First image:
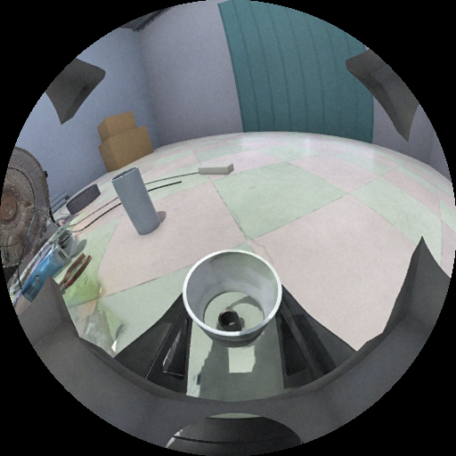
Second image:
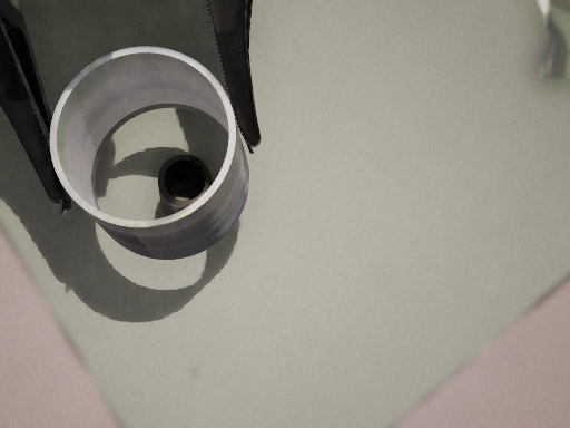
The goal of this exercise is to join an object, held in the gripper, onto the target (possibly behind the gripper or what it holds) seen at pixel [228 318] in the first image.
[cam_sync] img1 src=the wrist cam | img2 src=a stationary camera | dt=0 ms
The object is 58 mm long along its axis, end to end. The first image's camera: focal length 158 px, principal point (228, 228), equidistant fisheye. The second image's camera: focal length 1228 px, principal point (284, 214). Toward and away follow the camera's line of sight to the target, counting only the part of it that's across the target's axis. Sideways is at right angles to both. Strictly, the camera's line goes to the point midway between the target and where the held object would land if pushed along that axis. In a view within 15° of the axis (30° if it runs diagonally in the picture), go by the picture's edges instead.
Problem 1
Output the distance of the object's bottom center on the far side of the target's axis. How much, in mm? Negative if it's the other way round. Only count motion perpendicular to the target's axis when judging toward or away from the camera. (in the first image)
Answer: -2.6
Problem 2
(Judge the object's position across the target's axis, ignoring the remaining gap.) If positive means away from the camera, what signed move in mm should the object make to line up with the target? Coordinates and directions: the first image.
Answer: +2.6 mm
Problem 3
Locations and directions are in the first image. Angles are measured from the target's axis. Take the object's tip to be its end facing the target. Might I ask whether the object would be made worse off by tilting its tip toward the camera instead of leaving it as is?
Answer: No
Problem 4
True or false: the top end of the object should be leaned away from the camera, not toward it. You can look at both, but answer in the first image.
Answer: True
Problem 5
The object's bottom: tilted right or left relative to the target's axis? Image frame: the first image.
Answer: left
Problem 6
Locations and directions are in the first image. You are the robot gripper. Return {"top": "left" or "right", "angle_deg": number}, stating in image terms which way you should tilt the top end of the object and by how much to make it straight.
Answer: {"top": "left", "angle_deg": 5}
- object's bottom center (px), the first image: (233, 317)
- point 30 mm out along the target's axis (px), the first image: (221, 305)
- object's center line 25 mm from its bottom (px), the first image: (233, 307)
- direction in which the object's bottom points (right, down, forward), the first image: [0.05, 0.76, 0.65]
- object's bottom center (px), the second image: (169, 180)
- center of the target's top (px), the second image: (184, 180)
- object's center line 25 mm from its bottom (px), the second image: (158, 162)
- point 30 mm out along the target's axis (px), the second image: (184, 159)
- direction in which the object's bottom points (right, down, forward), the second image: [0.04, 0.19, 0.98]
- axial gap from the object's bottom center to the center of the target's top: 3.3 mm
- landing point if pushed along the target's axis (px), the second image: (169, 182)
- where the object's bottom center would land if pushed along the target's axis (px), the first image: (234, 318)
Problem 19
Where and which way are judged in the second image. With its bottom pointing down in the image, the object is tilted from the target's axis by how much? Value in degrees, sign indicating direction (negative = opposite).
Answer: 0
